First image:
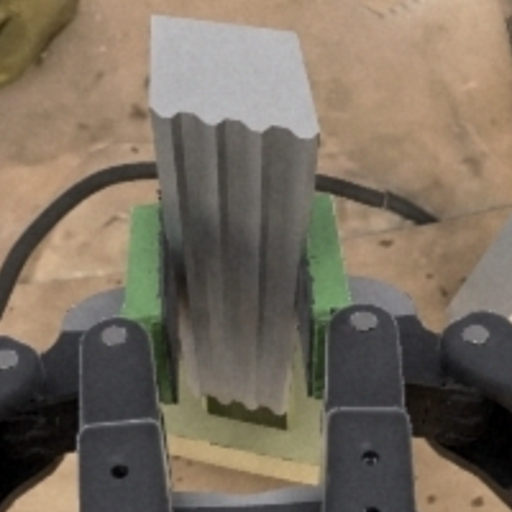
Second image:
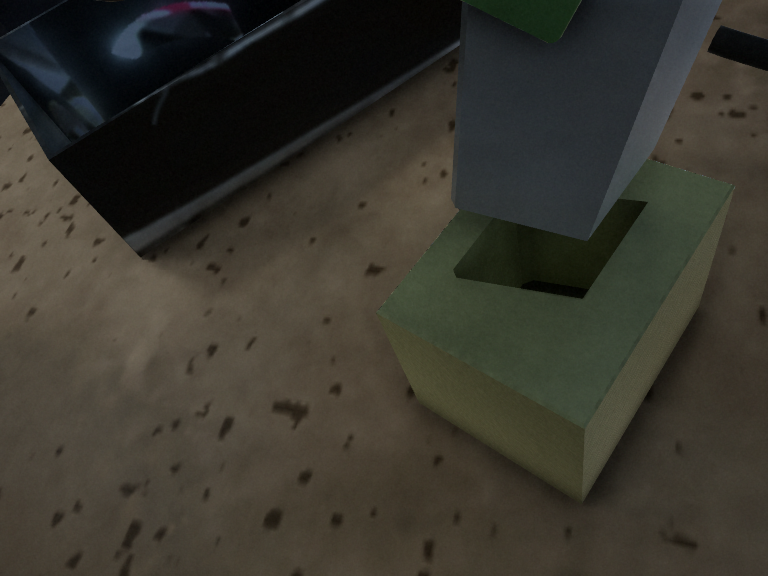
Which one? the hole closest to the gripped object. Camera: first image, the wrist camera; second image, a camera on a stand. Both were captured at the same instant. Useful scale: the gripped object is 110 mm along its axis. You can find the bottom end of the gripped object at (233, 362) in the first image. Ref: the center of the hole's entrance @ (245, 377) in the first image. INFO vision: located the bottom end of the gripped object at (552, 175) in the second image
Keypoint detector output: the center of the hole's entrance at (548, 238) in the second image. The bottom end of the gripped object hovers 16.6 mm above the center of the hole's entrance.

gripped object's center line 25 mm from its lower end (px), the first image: (232, 320)
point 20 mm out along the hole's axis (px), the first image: (246, 360)
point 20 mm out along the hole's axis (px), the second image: (544, 176)
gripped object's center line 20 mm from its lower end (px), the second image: (571, 102)
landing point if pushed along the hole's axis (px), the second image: (554, 226)
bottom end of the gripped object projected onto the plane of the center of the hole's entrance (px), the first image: (233, 376)

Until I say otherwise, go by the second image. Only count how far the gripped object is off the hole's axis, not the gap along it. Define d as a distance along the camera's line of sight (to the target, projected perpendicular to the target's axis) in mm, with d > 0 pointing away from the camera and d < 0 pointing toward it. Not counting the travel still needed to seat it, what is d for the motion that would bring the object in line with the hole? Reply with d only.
-3.4

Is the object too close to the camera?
No.

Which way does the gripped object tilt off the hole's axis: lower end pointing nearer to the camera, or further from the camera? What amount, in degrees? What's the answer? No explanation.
further, 4°

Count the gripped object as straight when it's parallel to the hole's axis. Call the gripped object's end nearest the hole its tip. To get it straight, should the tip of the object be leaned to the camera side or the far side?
Lean it 4° to the camera side.

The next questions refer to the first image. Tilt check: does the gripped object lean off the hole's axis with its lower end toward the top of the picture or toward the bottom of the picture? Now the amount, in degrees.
down, 12°

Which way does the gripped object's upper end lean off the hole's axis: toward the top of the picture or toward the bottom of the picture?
up

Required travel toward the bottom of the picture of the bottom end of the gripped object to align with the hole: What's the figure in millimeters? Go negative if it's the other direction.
0.3
